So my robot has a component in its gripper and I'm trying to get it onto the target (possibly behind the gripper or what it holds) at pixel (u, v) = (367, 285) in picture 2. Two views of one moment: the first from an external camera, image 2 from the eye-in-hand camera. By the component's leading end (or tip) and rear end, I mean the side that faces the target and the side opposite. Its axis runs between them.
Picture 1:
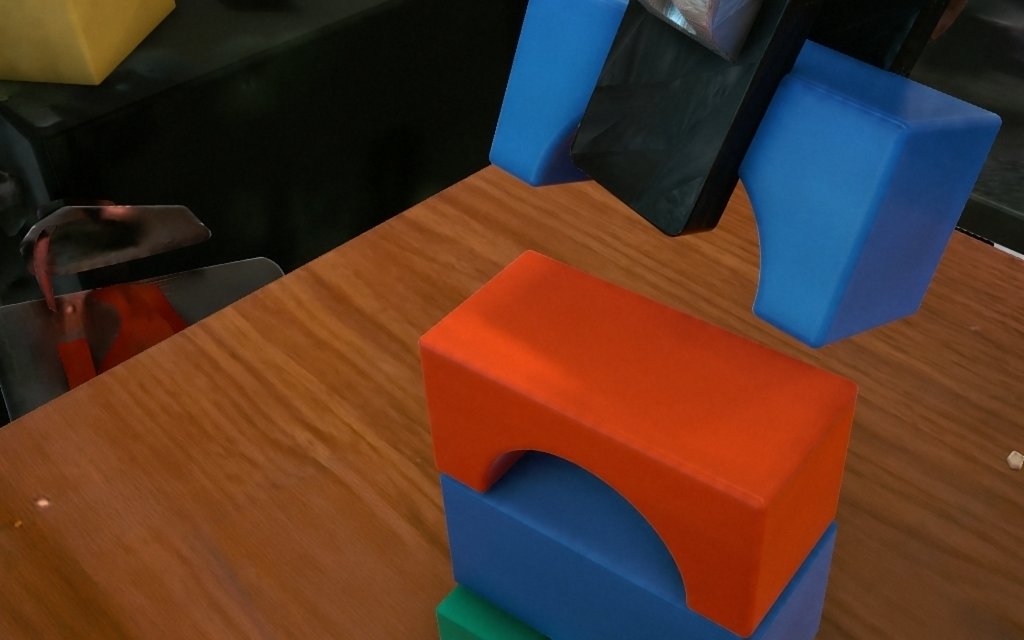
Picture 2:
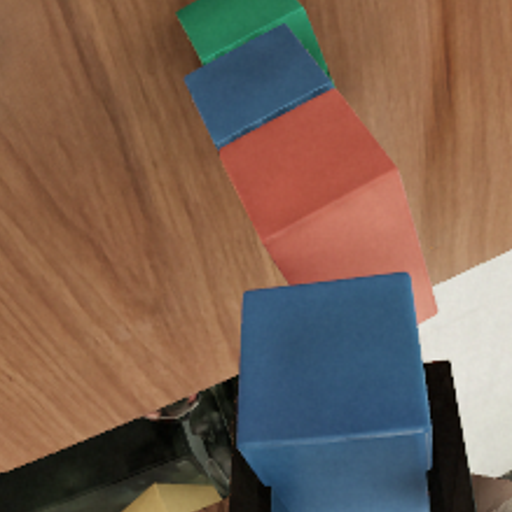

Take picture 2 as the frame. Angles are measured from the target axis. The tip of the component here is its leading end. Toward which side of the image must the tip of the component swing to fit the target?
Left
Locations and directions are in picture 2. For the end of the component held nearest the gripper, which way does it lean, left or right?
left
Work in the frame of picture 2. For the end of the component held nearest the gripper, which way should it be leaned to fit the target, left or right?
right
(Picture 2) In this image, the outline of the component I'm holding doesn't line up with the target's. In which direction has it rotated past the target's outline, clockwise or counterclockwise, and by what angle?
Clockwise, 8°.
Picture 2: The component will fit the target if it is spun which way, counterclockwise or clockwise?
counterclockwise
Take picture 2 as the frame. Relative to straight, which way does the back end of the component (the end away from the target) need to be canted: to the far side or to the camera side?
Far side
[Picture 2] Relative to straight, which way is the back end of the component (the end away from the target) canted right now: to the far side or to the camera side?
Camera side
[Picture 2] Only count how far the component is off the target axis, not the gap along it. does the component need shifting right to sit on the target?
yes
